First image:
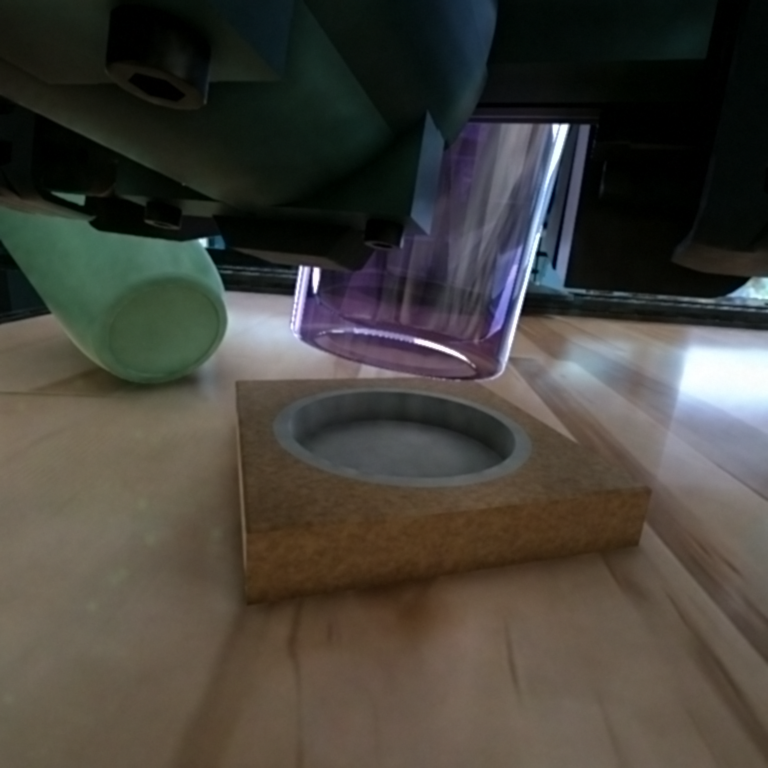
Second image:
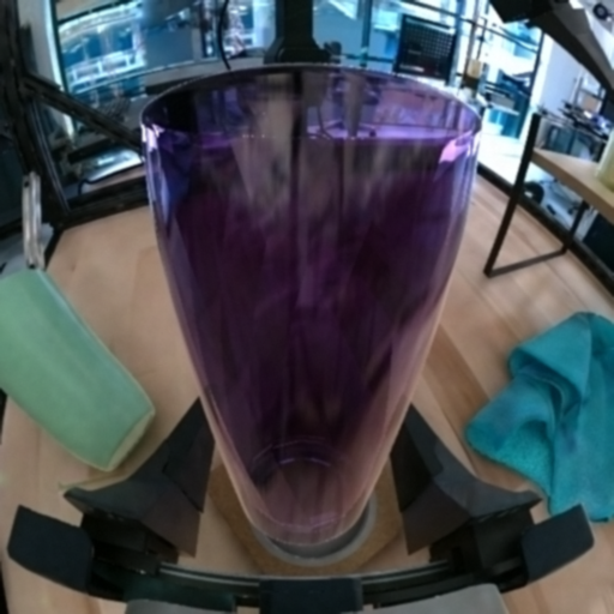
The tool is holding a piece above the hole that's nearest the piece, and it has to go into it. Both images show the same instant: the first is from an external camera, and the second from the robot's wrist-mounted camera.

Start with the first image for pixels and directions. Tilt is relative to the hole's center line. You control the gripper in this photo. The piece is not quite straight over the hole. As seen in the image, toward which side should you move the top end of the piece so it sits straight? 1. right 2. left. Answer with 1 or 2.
2
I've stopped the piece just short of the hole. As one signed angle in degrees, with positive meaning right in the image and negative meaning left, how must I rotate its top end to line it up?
-7°
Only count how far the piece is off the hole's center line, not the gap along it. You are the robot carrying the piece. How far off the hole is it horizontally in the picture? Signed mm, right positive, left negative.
-3.6 mm
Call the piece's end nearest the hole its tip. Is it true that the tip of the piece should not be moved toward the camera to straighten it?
Yes
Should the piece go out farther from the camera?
No
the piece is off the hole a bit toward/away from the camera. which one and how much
away, 6.3 mm
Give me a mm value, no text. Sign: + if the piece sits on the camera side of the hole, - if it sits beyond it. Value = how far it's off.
-6.3
